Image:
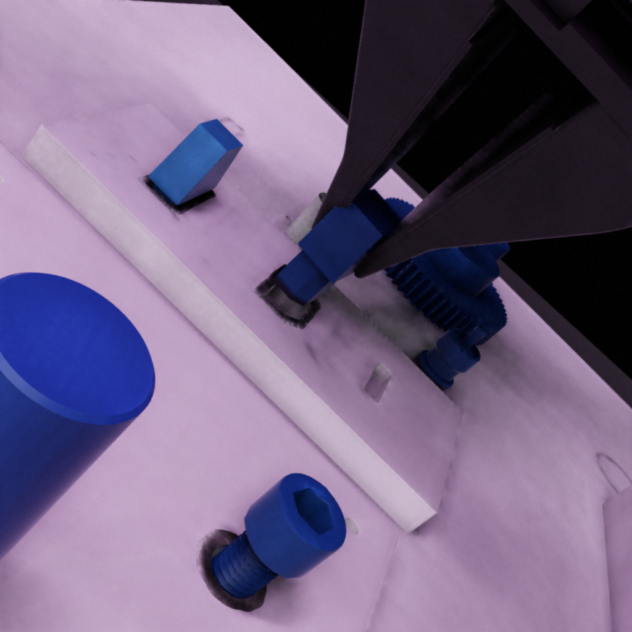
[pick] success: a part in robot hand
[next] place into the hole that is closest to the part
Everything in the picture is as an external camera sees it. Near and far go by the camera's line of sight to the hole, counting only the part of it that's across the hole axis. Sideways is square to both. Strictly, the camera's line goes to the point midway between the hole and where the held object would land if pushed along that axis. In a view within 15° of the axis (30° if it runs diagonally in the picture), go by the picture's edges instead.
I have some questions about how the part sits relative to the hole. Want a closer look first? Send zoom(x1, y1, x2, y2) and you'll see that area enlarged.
zoom(260, 210, 420, 370)
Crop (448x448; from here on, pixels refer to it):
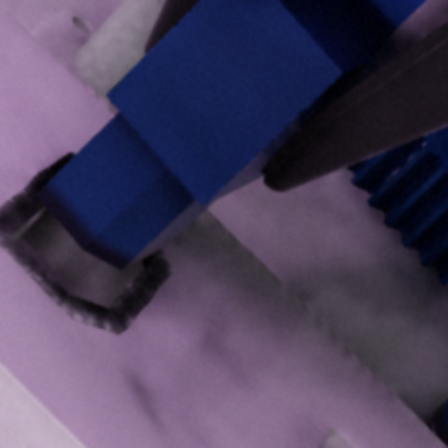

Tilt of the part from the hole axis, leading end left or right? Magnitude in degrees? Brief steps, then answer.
Leading end at [110, 217]
20 mm back along its center line: [273, 59]
If it were straight, that would be at [267, 57]
The difference has a component of 6.2 px right
At about 12.37 px/mm, that's 6.2 / 12.37 = 0.5 mm
Its top leans asin(0.5 / 20) = 1° that way, so its leading end points left
=> Left, 1 degree

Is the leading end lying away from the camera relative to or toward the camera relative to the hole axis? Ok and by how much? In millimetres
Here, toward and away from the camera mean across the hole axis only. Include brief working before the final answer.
Leading end at [110, 217], hole at [89, 244]
Gap along the axis ≈ 3.0 mm
Pushed straight in, it lands at [88, 240]
Its miss has a component of 2.5 px away from the camera
Scale that way ≈ 5.13 px/mm
Offset = 2.5 / 5.13 = 0.5 mm
=> Away, 0.5 mm

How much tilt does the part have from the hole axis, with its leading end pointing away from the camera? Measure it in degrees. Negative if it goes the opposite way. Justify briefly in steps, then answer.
Leading end at [110, 217]
20 mm back along its center line: [273, 59]
If it were straight, that would be at [267, 57]
The difference has a component of 2.8 px away from the camera
At about 4.1 px/mm, that's 2.8 / 4.1 = 0.7 mm
Its top leans asin(0.7 / 20) = 2° that way, so its leading end points toward the camera
=> -2

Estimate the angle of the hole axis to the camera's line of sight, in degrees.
64 degrees

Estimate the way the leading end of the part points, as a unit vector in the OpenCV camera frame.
[-0.67, 0.62, 0.40]
